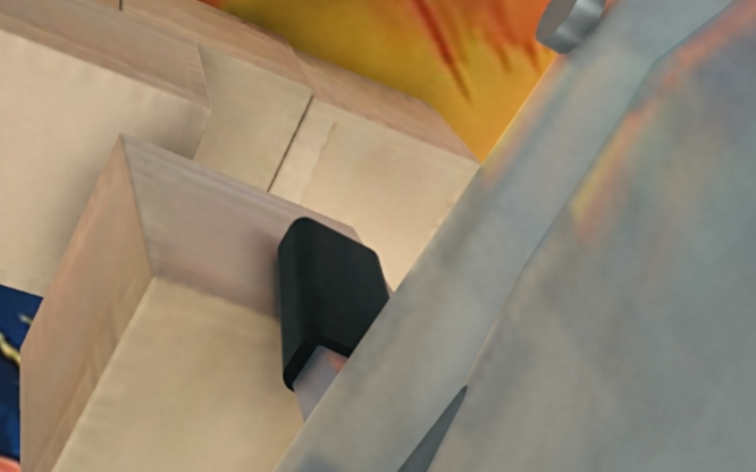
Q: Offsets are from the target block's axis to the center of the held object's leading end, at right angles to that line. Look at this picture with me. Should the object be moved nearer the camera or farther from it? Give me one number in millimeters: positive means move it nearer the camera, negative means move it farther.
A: +1.3 mm

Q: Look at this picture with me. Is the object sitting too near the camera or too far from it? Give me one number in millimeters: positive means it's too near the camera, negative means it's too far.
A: -1.3 mm

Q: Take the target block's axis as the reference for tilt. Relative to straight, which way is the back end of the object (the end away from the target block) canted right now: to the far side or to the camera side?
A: Far side

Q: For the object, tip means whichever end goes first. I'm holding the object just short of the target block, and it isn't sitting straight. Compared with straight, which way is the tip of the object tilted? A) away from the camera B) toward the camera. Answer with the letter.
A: B

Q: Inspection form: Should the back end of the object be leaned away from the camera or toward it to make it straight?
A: The back end should be leaned 3° toward the camera.

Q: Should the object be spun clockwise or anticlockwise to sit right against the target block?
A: anticlockwise

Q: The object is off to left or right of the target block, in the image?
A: Left

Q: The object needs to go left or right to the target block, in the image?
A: Right

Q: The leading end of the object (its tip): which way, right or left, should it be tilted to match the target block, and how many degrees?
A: Right, 5°

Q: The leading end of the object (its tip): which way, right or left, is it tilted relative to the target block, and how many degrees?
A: Left, 5°
